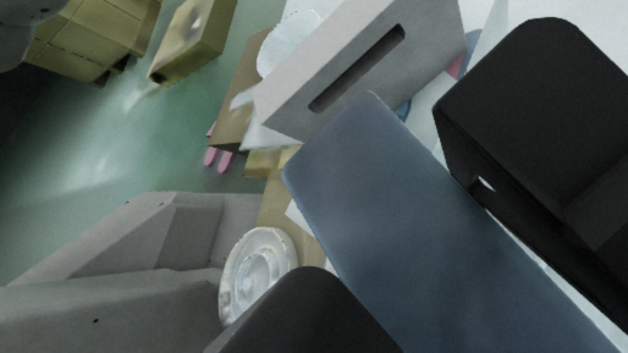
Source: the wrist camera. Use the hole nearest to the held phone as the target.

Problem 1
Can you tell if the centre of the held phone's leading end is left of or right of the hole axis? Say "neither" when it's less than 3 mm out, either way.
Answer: Left
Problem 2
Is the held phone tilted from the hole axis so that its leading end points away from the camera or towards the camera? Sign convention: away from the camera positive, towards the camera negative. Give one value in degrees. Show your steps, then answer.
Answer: If it were straight, the held phone would be seen about 48° from end-on
It's seen about 58° from end-on
Its back end leans 58 - 48 = 10° away from the camera, so its leading end points towards the camera
Answer: -10
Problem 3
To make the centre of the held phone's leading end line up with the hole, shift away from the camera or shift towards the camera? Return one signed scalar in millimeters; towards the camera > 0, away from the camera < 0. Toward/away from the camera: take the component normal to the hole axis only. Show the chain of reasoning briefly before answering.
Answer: Leading end at (323, 129), hole at (356, 71)
Gap along the axis ≈ 20.5 mm
Pushed straight in, it lands at (312, 107)
Its miss has a component of 8.8 px away from the camera
Scale that way ≈ 1.28 px/mm
Offset = 8.8 / 1.28 = 6.9 mm
Answer: +6.9
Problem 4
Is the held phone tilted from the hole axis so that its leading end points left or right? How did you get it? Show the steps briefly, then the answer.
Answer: Leading end at (323, 129)
50 mm back along its center line: (375, 199)
If it were straight, that would be at (359, 204)
The difference has a component of 13.9 px right
At about 2.16 px/mm, that's 13.9 / 2.16 = 6.4 mm
Its back end leans asin(6.4 / 50) = 7° that way, so its leading end points left
Answer: Left
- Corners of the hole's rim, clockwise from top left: (305, 107), (399, 21), (406, 36), (319, 115)
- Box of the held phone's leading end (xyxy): [282, 90, 363, 166]
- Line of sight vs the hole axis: 40°
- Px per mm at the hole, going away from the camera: 1.3
